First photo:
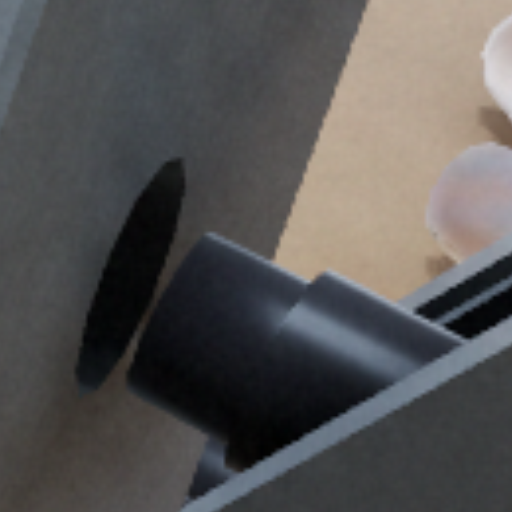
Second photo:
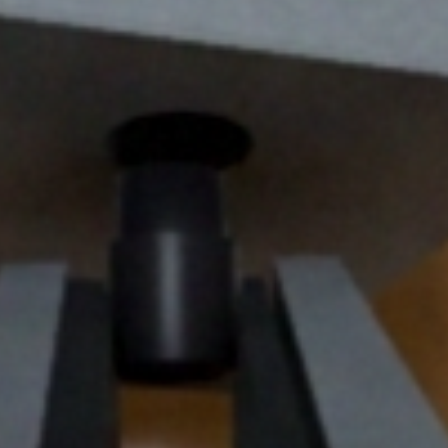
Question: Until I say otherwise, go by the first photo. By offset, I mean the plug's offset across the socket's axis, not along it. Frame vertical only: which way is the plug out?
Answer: Toward the bottom
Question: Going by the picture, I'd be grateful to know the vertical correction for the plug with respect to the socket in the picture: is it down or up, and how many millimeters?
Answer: Up, 0.7 mm
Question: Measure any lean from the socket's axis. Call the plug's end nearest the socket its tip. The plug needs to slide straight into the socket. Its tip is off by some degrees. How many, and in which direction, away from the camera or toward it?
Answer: 3 degrees, toward the camera.
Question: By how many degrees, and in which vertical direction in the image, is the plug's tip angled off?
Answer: 5° up
